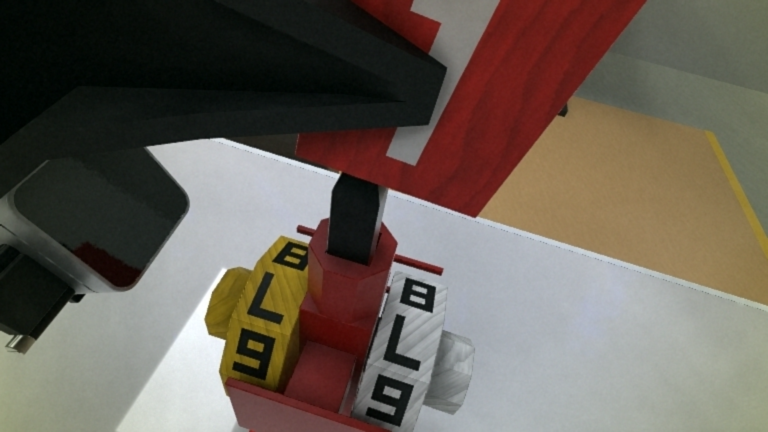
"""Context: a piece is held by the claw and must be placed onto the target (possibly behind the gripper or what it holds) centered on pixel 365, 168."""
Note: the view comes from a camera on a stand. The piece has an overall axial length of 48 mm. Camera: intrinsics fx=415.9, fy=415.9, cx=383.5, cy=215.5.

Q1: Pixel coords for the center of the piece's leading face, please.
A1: [394, 158]

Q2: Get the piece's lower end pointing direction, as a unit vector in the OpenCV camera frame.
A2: [-0.29, 0.59, 0.76]

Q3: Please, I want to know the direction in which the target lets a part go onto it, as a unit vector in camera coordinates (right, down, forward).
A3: [-0.15, 0.68, 0.72]

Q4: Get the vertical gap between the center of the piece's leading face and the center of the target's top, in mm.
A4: 6.3 mm

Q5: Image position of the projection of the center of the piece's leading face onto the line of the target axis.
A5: [368, 146]

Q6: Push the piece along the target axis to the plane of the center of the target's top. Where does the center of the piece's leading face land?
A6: [390, 179]

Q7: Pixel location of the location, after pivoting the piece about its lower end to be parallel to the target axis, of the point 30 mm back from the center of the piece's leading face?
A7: [423, 21]

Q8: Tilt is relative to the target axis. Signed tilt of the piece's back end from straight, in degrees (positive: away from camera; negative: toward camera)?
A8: -4°

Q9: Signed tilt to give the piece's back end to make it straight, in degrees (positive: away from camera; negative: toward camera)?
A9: +4°

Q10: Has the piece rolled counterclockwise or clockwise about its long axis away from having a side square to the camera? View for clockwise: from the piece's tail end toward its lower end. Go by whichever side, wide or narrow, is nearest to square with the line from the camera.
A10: counterclockwise

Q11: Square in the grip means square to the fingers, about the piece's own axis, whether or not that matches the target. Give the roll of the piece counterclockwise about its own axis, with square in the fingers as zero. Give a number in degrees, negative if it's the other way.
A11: +2

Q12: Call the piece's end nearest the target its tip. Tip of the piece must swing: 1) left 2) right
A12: 2

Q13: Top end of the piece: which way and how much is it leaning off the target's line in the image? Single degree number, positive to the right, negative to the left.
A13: 9°

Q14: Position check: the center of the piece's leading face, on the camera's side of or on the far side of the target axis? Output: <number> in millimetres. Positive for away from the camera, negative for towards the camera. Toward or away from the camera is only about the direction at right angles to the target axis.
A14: -2.4

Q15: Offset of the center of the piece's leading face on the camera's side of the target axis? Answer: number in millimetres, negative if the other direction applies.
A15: +2.4

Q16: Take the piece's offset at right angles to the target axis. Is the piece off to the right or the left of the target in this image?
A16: The right

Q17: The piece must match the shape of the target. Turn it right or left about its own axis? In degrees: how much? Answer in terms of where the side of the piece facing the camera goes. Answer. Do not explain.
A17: left, 10°

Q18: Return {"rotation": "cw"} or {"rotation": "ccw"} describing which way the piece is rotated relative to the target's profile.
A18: {"rotation": "ccw"}

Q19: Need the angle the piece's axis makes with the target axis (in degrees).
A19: 10°
